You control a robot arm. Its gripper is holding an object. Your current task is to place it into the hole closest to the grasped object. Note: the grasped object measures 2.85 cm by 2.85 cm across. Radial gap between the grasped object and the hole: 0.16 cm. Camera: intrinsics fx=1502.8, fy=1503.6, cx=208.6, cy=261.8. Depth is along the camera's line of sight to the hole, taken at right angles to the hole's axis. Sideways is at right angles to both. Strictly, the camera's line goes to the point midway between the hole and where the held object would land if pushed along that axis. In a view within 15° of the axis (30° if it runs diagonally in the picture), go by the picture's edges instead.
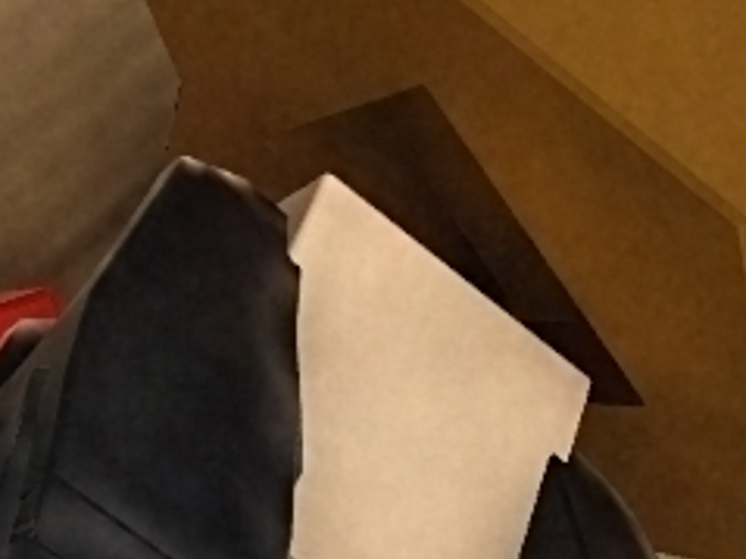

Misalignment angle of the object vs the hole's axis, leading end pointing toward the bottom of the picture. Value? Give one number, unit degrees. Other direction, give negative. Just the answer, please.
-21

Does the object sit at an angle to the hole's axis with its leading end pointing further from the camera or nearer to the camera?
Further

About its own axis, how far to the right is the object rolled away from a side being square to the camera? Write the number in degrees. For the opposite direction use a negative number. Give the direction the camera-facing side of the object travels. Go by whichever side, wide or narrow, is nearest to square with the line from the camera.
25

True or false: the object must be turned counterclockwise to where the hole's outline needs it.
False

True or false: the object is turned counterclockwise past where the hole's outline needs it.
True
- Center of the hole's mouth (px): (437, 260)
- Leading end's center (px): (358, 329)
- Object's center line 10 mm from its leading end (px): (319, 423)
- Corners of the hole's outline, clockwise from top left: (263, 137), (423, 83), (647, 407), (448, 395)
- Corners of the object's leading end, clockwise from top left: (149, 284), (328, 168), (594, 379), (382, 456)
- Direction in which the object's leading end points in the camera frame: [0.38, -0.75, 0.54]
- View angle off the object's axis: 57°
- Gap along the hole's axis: 9.8 mm
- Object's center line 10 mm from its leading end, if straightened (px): (275, 403)
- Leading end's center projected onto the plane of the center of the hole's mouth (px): (436, 259)
